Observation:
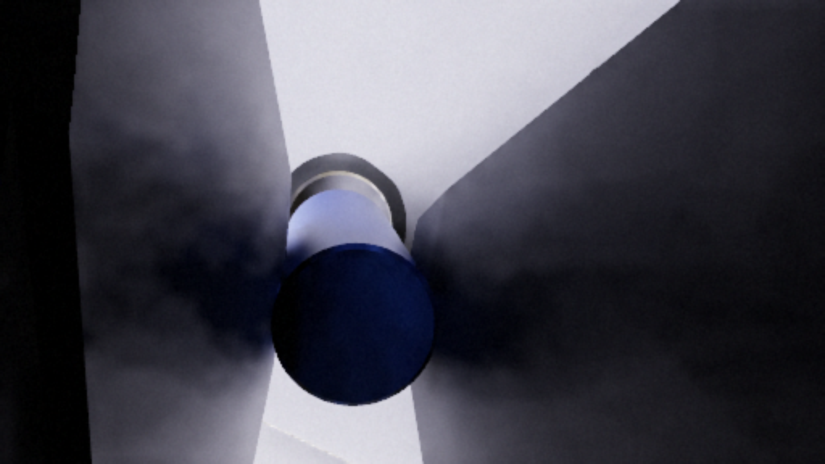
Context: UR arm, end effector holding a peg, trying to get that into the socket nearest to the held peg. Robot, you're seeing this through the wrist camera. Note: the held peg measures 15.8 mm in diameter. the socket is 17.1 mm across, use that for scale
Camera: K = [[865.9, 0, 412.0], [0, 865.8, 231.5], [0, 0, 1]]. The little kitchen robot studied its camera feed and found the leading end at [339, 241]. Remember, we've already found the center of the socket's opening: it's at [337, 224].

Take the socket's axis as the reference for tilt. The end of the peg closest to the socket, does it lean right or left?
It leans left.

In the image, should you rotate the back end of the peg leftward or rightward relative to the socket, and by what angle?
Leftward, 3°

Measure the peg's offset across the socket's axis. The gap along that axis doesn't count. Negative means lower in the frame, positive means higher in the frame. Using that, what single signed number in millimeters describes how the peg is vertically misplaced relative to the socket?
-2.8 mm

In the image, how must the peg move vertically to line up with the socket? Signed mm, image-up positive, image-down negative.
+2.8 mm

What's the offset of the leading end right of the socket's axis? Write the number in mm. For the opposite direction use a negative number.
+0.4

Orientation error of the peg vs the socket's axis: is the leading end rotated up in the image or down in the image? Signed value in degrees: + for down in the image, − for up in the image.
-10
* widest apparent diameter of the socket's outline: 109 px
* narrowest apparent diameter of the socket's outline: 107 px
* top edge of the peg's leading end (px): [339, 188]
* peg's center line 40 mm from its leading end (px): [351, 304]
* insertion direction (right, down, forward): [-0.06, 0.02, 1.00]
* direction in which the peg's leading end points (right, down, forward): [-0.12, -0.15, 0.98]

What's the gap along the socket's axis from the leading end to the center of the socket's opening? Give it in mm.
Hard to tell when looking along the axis: about 5 to 19 mm. A look from the side would settle it.
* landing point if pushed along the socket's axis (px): [340, 242]
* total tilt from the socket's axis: 11°
